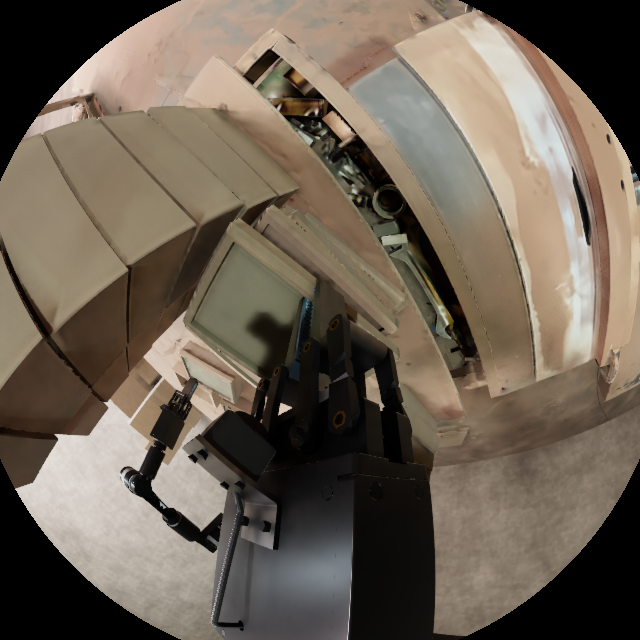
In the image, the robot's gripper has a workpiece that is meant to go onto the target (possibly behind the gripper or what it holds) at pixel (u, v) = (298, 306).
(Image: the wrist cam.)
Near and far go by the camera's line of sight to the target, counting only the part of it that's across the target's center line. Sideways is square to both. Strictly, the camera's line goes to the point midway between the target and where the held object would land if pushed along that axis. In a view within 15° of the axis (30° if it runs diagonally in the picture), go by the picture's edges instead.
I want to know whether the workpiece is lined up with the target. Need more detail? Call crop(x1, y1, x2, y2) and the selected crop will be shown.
crop(120, 180, 460, 520)
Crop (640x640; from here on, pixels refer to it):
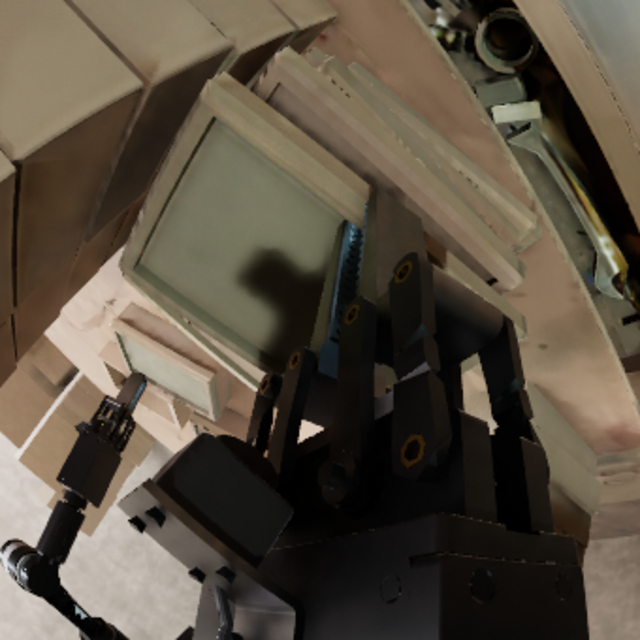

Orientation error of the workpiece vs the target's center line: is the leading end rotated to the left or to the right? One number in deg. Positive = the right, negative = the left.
-6

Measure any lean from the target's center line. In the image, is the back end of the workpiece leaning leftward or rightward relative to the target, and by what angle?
Rightward, 6°

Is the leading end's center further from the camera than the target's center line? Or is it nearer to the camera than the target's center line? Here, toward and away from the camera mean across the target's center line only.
Nearer

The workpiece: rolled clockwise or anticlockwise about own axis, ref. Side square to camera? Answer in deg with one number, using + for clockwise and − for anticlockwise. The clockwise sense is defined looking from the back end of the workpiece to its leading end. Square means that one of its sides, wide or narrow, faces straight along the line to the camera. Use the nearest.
+16

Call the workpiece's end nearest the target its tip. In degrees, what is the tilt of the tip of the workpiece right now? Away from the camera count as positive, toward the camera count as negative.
+7°

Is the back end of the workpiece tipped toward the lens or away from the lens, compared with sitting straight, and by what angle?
Toward the lens, 7°

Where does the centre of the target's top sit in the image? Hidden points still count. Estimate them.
(336, 237)

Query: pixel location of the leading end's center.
(306, 285)

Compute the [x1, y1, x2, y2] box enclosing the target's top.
[190, 57, 521, 360]

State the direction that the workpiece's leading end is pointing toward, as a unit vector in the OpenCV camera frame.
[0.17, -0.60, 0.79]

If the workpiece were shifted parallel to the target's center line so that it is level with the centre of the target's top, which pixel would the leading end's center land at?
(341, 232)

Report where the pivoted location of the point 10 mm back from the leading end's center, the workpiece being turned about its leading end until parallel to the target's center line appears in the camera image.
(297, 298)
